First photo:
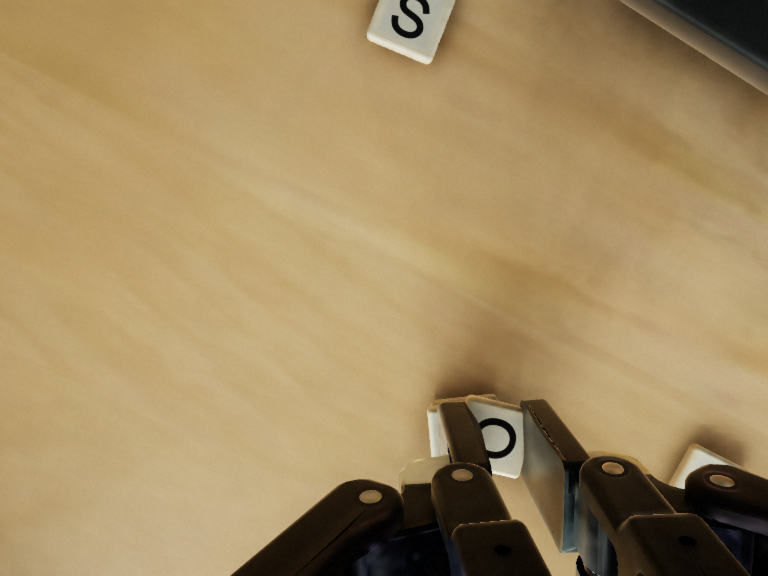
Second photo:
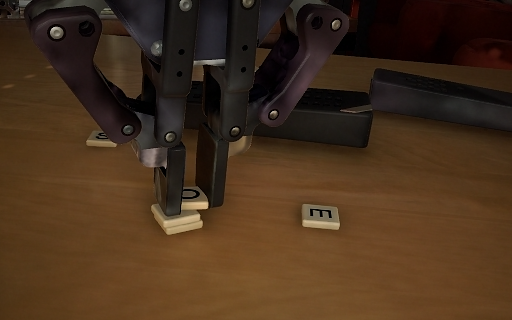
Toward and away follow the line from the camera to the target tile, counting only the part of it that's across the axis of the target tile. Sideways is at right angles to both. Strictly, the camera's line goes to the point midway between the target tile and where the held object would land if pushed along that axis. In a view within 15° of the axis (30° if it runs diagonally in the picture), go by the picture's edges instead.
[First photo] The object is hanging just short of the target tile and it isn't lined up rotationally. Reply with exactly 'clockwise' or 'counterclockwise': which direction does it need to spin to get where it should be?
counterclockwise

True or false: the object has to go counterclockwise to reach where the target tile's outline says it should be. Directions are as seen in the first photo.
True.

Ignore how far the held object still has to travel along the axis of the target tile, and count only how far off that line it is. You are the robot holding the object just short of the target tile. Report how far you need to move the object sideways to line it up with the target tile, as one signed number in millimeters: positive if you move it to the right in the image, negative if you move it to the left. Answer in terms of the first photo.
-6.8 mm

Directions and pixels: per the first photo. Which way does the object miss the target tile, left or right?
right

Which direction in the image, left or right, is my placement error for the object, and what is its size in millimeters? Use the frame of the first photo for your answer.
Right, 6.8 mm

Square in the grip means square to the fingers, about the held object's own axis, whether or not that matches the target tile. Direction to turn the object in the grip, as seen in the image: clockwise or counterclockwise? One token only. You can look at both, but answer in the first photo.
counterclockwise
